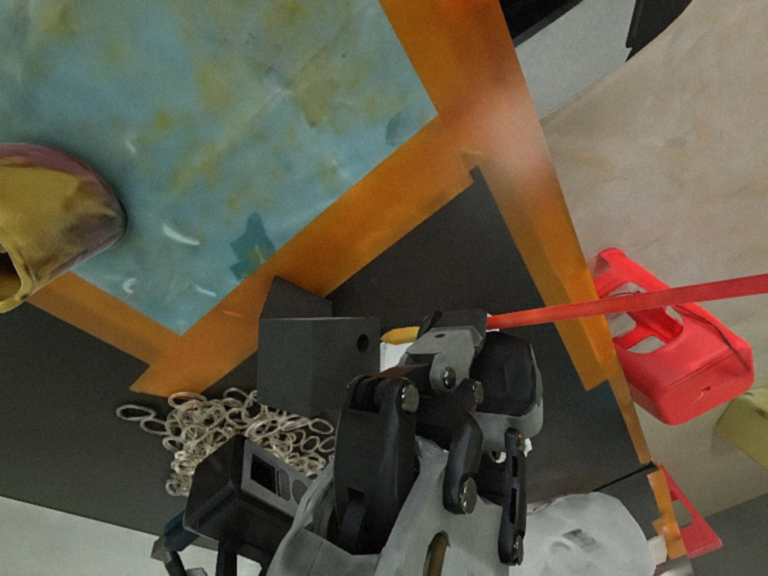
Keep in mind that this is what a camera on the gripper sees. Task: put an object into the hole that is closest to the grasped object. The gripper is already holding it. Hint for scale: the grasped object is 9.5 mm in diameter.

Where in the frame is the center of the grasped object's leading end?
(380, 339)
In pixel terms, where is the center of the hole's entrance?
(363, 343)
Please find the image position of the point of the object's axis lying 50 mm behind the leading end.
(454, 328)
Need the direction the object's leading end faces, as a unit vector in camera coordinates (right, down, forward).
[-0.79, 0.21, 0.57]
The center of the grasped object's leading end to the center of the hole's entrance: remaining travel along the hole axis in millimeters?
6 mm
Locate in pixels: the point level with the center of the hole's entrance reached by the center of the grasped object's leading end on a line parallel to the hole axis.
(372, 338)
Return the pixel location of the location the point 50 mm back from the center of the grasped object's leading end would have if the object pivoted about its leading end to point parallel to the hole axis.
(457, 343)
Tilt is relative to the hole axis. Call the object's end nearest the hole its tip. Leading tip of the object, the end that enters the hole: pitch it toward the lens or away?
Toward the lens
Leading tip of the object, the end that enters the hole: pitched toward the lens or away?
Away
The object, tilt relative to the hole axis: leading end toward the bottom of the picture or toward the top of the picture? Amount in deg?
down, 9°
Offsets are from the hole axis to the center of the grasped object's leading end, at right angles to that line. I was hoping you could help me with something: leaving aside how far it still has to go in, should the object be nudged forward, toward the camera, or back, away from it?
forward
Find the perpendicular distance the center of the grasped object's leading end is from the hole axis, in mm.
10 mm
